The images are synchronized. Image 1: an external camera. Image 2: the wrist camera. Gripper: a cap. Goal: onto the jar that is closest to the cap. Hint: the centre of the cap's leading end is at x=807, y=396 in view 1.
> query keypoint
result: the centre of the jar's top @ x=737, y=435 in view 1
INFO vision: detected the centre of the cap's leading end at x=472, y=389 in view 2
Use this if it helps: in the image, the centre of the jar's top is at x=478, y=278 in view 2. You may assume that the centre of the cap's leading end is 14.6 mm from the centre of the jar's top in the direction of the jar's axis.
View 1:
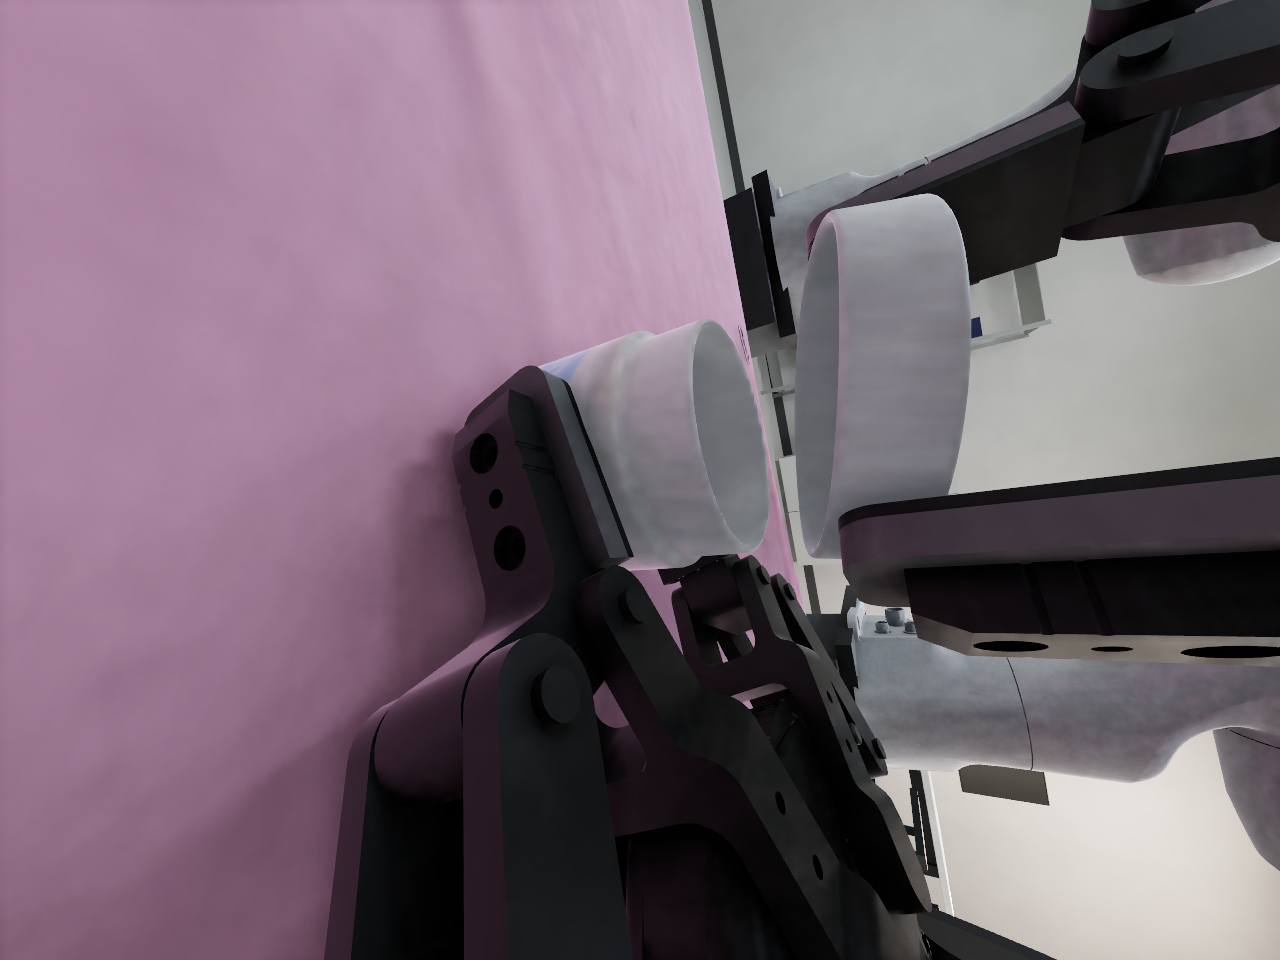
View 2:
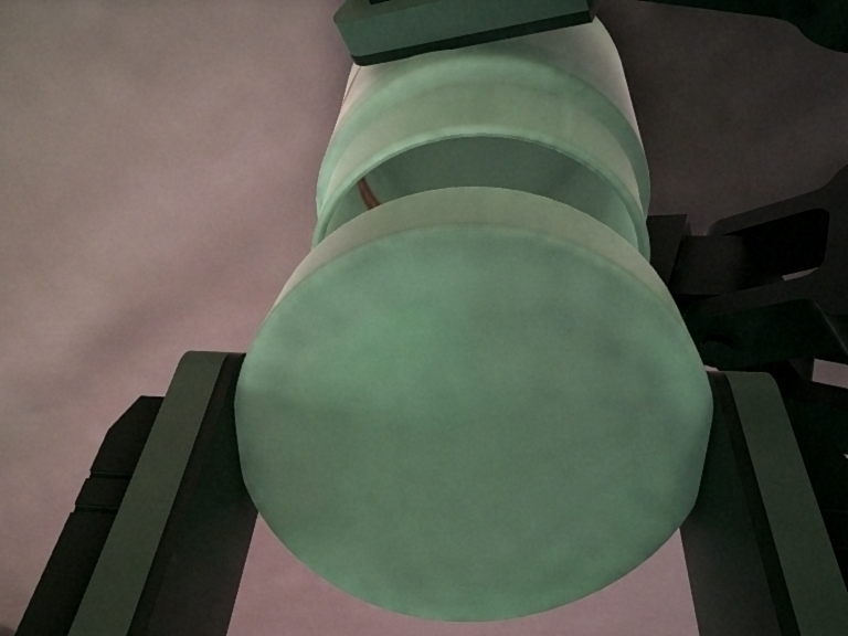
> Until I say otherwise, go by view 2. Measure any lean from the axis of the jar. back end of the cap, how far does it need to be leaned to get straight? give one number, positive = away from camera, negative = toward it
+17°
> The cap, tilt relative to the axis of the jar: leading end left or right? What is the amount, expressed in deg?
Left, 1°
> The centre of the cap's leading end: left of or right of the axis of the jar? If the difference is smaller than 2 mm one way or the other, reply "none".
none
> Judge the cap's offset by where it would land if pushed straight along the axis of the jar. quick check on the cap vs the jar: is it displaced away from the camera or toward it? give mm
away from the camera, 6.5 mm
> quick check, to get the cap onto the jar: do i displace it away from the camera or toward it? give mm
toward the camera, 6.5 mm
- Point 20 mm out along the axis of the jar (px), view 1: x=847, y=412
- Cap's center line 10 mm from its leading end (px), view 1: x=871, y=393
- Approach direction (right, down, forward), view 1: [-0.86, 0.15, 0.48]
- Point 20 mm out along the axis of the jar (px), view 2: x=475, y=388
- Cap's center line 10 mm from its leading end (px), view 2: x=471, y=434
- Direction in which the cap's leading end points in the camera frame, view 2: [0.06, -0.45, 0.89]
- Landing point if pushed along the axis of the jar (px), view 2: x=475, y=312
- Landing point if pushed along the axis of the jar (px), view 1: x=725, y=415
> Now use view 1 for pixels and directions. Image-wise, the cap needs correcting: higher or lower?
Lower
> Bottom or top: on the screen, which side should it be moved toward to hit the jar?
bottom
